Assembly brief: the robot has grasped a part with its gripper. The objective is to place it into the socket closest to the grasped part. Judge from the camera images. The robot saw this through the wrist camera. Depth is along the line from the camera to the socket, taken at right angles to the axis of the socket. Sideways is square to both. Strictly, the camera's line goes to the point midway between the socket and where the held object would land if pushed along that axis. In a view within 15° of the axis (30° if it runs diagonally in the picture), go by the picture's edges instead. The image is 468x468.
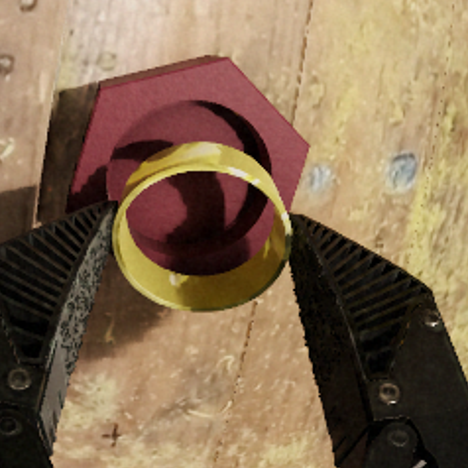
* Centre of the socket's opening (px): (191, 181)
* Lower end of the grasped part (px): (200, 214)
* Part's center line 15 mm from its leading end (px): (201, 236)
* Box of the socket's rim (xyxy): [106, 100, 271, 257]
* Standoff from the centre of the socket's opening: 10 mm
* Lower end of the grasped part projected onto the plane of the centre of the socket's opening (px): (194, 205)
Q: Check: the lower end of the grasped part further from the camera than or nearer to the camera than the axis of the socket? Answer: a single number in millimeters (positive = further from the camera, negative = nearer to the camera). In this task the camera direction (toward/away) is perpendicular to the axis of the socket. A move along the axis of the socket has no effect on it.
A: 8
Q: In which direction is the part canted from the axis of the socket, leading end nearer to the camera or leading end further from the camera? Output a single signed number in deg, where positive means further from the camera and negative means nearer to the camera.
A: -1
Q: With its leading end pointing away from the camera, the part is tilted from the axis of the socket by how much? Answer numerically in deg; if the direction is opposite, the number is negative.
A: -1
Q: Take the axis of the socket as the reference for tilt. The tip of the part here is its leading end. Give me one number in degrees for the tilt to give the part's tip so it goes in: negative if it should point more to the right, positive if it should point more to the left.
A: +12°
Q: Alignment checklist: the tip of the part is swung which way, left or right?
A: right
